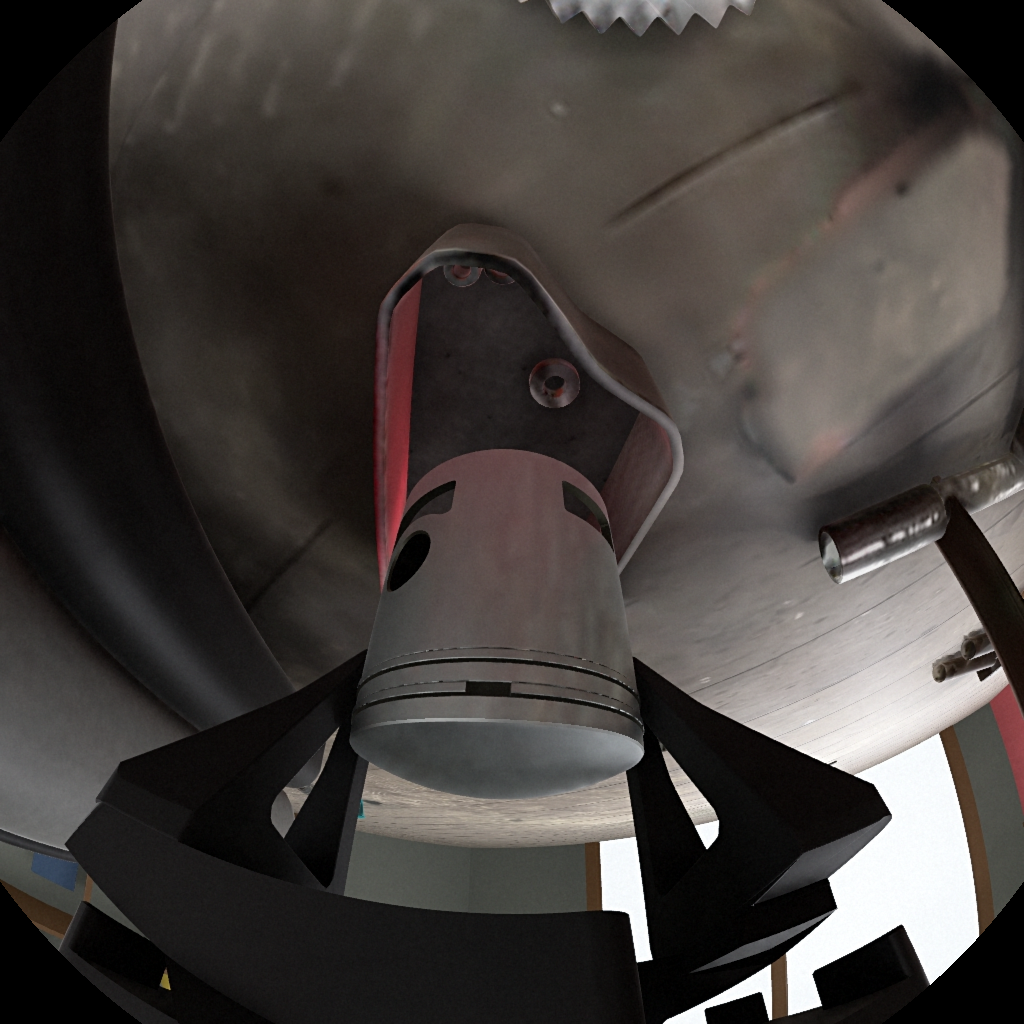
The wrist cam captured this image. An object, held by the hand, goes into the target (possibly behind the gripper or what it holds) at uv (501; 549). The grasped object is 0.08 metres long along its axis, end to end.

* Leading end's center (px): [505, 533]
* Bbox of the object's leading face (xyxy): [403, 449, 607, 594]
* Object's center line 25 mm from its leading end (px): [502, 597]
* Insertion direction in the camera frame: [0.01, -0.69, 0.72]
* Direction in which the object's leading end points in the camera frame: [0.02, -0.69, 0.73]
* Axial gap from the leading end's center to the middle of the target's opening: 2.7 mm
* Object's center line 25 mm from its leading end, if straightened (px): [503, 597]
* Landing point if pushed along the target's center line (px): [505, 527]
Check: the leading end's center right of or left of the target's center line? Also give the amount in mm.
1.2 mm right
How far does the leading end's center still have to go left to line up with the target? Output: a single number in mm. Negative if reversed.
+1.2
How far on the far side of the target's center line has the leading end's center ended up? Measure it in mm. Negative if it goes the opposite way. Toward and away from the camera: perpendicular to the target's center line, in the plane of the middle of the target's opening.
-10.8
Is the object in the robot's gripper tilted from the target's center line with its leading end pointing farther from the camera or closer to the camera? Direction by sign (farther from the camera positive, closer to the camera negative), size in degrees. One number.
0
